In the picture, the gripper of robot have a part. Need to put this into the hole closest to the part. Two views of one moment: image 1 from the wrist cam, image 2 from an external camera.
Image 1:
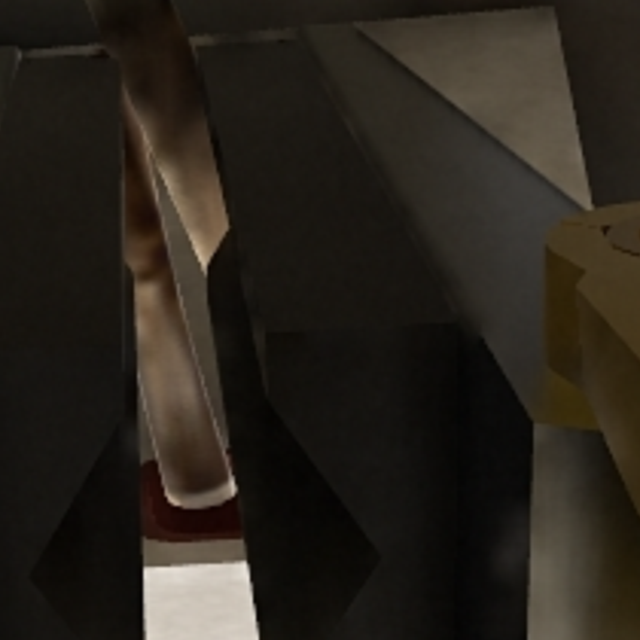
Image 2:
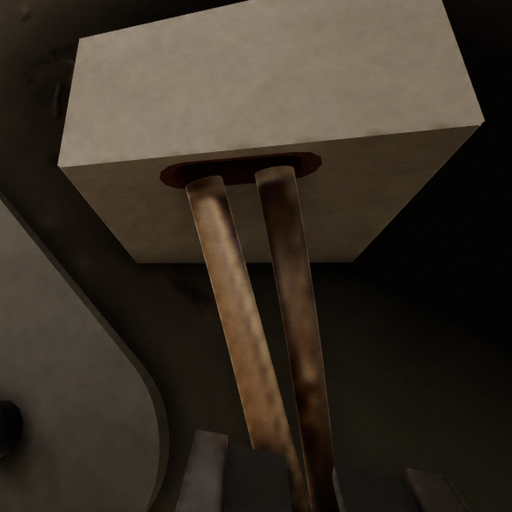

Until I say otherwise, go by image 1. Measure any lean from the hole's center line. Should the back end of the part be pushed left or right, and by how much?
Right, 8.5°
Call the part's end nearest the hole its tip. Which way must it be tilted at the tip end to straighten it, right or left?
left
